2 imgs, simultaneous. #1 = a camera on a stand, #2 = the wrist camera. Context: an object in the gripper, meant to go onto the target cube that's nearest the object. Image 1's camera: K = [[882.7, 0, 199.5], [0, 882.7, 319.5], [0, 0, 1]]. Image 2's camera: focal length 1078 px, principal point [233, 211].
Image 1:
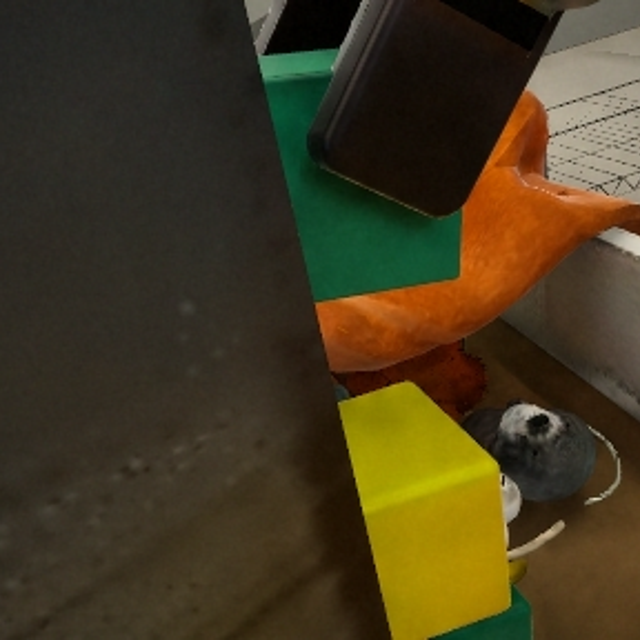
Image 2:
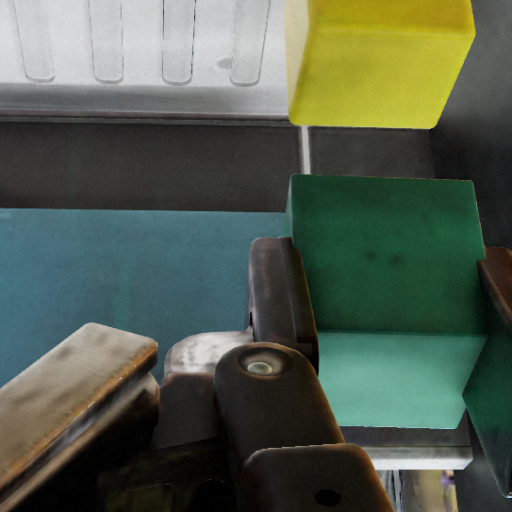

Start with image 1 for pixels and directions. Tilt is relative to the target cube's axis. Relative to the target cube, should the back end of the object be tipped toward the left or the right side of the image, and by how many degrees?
Toward the left side, 8 degrees
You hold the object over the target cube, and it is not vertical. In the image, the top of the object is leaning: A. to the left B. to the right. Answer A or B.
B
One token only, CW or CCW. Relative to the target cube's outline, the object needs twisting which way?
CW
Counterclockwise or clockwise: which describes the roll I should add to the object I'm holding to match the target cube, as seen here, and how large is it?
Clockwise, 2°.
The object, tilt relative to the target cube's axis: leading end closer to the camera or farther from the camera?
closer
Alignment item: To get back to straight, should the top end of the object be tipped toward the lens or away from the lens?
The top end should be tipped 5° toward the lens.
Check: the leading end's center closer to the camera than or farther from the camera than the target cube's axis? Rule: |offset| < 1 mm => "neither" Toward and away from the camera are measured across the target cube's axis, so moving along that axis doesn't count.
farther
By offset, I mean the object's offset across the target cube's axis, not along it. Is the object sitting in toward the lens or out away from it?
out
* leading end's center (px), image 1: [319, 266]
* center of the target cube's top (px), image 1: [365, 441]
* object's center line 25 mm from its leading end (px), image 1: [315, 92]
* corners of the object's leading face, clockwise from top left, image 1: [198, 254], [368, 228], [462, 280], [257, 314]
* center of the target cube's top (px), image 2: [377, 85]
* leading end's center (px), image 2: [368, 231]
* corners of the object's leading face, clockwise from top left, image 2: [290, 171], [473, 178], [437, 283], [275, 277]
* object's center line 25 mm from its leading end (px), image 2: [380, 359]
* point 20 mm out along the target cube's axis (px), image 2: [387, 180]
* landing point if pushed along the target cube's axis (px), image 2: [355, 88]
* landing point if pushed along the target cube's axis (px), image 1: [349, 431]
